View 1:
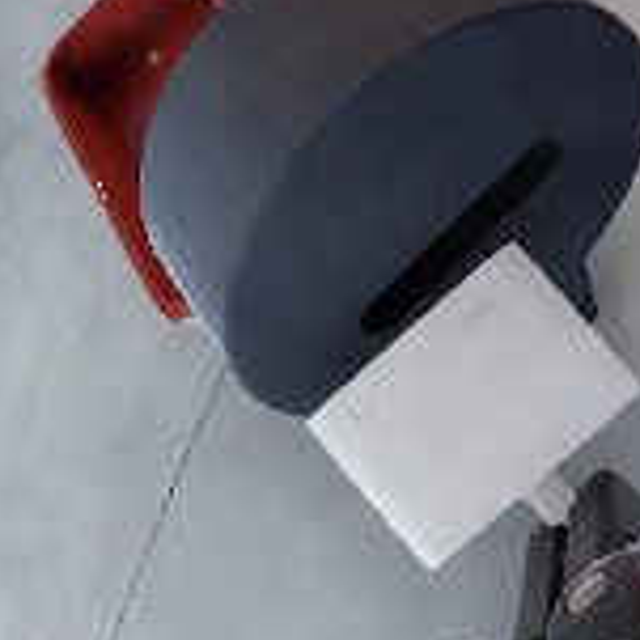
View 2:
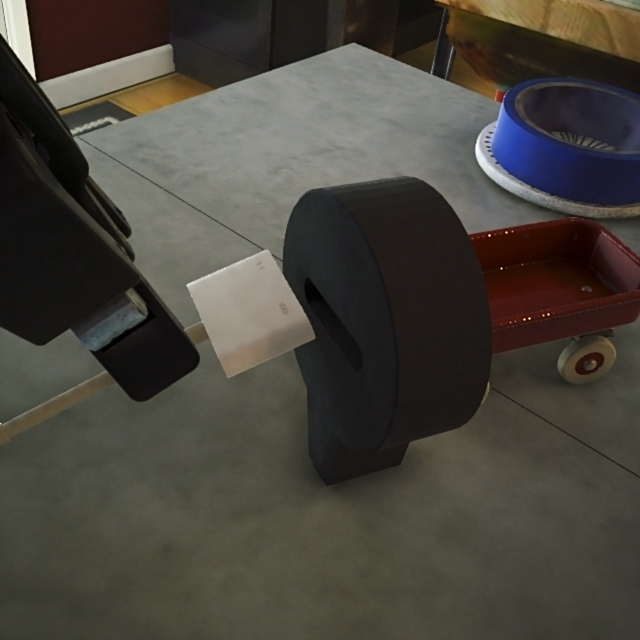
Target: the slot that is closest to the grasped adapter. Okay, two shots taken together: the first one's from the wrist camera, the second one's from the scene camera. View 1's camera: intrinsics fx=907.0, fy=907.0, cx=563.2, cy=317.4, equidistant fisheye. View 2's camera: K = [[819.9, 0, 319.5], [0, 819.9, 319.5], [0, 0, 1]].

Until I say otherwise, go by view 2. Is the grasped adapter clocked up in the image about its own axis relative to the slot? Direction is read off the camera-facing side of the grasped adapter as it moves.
No

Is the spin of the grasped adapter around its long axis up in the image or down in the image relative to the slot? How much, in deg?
2° down

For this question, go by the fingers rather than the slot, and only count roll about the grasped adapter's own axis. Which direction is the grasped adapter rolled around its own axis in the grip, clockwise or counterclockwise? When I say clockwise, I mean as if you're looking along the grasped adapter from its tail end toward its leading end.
Clockwise

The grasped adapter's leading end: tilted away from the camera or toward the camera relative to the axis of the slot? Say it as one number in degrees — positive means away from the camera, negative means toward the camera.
-15

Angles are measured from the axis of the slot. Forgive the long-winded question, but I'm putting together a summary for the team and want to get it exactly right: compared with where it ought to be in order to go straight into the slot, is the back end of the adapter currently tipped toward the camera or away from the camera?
Away

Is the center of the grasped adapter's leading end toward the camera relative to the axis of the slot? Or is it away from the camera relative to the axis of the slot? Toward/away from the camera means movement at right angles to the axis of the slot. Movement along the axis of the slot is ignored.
Away

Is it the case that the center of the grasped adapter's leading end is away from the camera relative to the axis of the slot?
Yes

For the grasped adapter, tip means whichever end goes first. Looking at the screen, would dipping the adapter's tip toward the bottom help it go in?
Yes

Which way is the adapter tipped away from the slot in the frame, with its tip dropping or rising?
rising

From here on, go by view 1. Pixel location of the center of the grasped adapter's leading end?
(409, 334)

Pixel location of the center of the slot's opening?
(463, 236)

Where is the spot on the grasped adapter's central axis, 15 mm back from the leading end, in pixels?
(482, 419)

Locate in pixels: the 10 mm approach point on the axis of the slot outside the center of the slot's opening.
(507, 282)

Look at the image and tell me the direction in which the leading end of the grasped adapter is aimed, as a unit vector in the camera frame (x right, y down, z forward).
[-0.66, -0.75, 0.07]

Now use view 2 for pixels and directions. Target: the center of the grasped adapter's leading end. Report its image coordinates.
(290, 291)

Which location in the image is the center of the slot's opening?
(331, 322)

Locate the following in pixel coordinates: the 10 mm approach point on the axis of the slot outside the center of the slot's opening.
(298, 330)

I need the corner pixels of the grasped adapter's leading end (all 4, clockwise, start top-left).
(265, 244), (311, 323), (317, 343), (272, 264)

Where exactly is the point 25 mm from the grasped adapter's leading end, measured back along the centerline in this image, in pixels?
(209, 328)

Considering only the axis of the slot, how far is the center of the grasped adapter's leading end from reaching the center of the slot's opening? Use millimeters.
6.4 mm

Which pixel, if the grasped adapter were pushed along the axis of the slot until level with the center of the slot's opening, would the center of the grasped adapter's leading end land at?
(311, 287)

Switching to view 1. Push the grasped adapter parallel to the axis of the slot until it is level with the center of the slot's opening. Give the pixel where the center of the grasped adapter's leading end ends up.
(383, 303)
